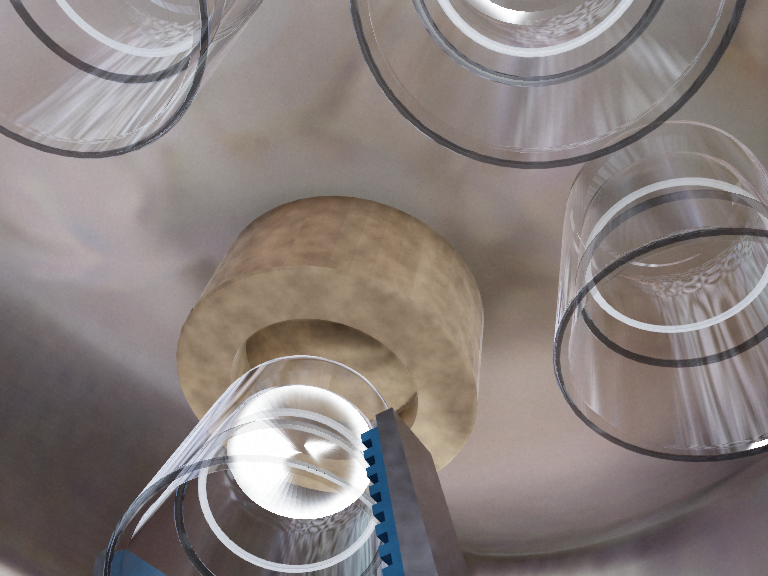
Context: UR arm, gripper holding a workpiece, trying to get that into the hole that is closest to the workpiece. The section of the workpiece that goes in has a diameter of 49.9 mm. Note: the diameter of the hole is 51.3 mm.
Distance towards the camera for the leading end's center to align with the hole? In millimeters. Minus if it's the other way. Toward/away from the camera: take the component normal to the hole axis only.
4.3
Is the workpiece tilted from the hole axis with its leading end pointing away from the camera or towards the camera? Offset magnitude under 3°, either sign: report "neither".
away
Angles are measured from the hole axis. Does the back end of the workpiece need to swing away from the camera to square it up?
Yes
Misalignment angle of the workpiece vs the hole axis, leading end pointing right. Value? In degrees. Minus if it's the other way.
-1
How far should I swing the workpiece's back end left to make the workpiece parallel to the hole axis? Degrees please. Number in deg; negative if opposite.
1
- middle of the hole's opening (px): [323, 394]
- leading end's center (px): [305, 437]
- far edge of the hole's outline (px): [303, 453]
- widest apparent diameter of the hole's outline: 191 px
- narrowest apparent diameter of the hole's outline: 135 px
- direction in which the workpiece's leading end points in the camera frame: [0.03, -0.28, 0.96]
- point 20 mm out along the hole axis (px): [305, 450]
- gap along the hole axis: 12.5 mm
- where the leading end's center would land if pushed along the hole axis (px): [316, 403]
